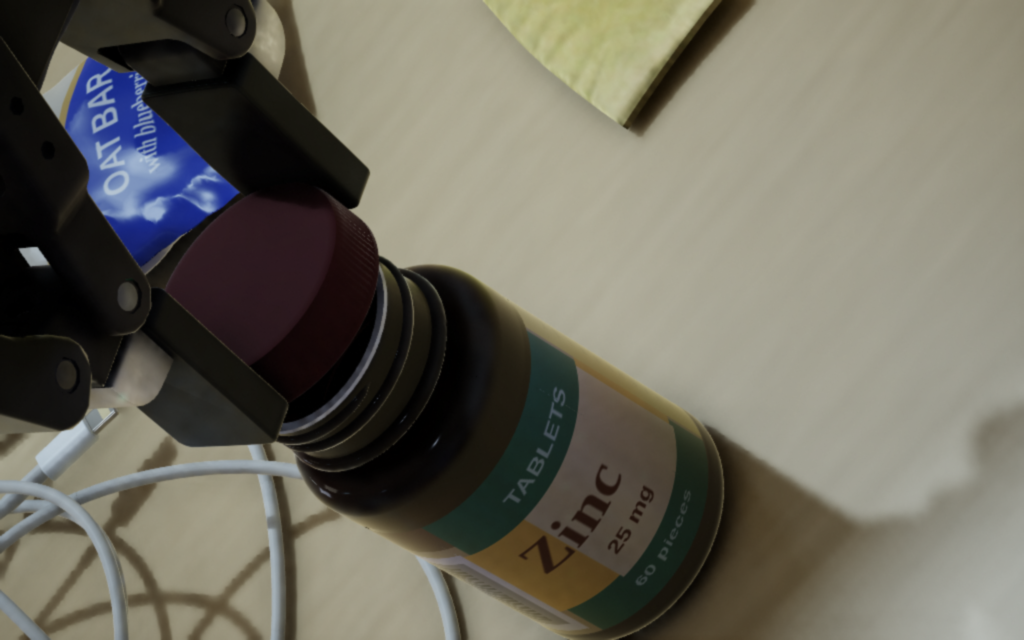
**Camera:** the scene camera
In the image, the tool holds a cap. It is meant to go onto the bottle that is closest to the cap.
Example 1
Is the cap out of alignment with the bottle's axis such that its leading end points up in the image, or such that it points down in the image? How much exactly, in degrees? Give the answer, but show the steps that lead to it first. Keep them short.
Leading end at (284, 314)
10 mm back along its center line: (246, 283)
If it were straight, that would be at (243, 290)
The difference has a component of 7.5 px up in the image
At about 6.0 px/mm, that's 7.5 / 6.0 = 1.2 mm
Its rear end leans asin(1.2 / 10) = 7° that way, so its leading end points down in the image
Answer: down, 7 degrees

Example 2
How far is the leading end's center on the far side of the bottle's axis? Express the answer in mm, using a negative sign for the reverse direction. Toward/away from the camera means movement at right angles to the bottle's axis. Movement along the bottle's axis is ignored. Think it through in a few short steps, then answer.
Leading end at (284, 314), bottle at (307, 336)
Gap along the axis ≈ 4.3 mm
Pushed straight on, it lands at (302, 325)
Its miss has a component of 10.5 px away from the camera
Scale that way ≈ 3.59 px/mm
Offset = 10.5 / 3.59 = 2.9 mm
Answer: 2.9

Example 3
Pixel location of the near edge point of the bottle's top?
(363, 369)

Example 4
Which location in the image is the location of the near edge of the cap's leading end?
(346, 350)

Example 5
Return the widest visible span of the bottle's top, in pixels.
209 px

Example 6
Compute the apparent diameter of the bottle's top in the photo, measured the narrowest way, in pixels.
127 px

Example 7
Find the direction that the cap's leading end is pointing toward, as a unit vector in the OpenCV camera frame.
[0.60, 0.52, 0.60]

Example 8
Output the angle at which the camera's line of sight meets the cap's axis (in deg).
56 degrees
